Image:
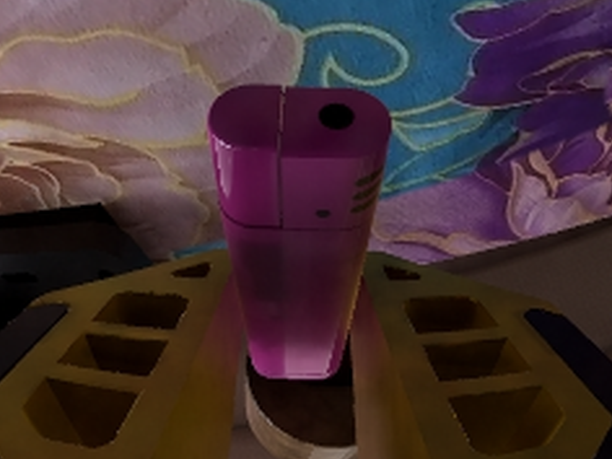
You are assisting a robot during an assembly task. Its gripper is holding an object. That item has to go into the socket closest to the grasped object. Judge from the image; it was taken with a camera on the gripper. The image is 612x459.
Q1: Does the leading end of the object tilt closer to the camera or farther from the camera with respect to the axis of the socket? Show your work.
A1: Leading end at [296, 359]
50 mm back along its center line: [297, 255]
If it were straight, that would be at [319, 244]
The difference has a component of 15.9 px closer to the camera
At about 5.61 px/mm, that's 15.9 / 5.61 = 2.8 mm
Its tail end leans asin(2.8 / 50) = 3° that way, so its leading end points farther from the camera
Answer: farther
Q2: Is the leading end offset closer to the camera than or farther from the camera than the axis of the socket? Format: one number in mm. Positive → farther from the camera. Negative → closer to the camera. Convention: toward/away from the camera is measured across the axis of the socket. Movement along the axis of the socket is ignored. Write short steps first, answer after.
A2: Leading end at [296, 359], socket at [333, 365]
Gap along the axis ≈ 9.9 mm
Pushed straight in, it lands at [293, 372]
Its miss has a component of 17.4 px closer to the camera
Scale that way ≈ 3.72 px/mm
Offset = 17.4 / 3.72 = 4.7 mm
Answer: -4.7
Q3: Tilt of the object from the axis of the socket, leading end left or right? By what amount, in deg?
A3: 3° right
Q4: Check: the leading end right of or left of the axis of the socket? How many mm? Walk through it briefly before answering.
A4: Leading end at [296, 359], socket at [333, 365]
Gap along the axis ≈ 9.9 mm
Pushed straight in, it lands at [293, 372]
Its miss has a component of 36.7 px left
Scale that way ≈ 4.13 px/mm
Offset = 36.7 / 4.13 = 8.9 mm
Answer: 8.9 mm left
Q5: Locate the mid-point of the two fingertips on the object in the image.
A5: [297, 273]
